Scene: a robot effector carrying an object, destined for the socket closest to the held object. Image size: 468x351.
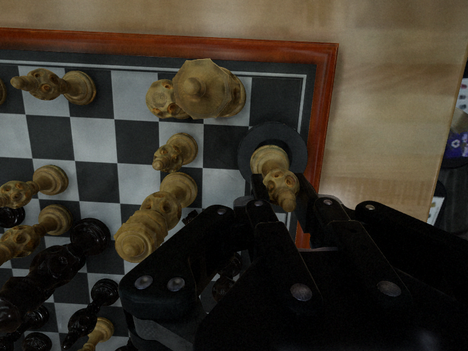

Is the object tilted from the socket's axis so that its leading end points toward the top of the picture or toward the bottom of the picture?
up
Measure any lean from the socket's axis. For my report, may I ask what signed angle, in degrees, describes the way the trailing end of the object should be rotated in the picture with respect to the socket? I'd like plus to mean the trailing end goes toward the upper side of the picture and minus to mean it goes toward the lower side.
+8°
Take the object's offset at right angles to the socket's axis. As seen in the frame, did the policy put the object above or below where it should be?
Above
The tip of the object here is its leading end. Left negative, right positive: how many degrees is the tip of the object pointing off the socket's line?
-4°
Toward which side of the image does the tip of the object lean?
Left
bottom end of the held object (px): (268, 162)
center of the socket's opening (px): (272, 158)
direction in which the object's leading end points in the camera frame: [-0.04, -0.38, 0.92]
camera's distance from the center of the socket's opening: 21.9 cm
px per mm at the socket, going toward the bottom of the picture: 1.2
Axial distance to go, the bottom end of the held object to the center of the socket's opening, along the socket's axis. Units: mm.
Can't tell exactly from nearly end-on: about 15 to 38 mm. A look from the side would settle it.
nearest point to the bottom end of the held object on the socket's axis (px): (275, 164)
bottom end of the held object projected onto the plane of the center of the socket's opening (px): (266, 157)
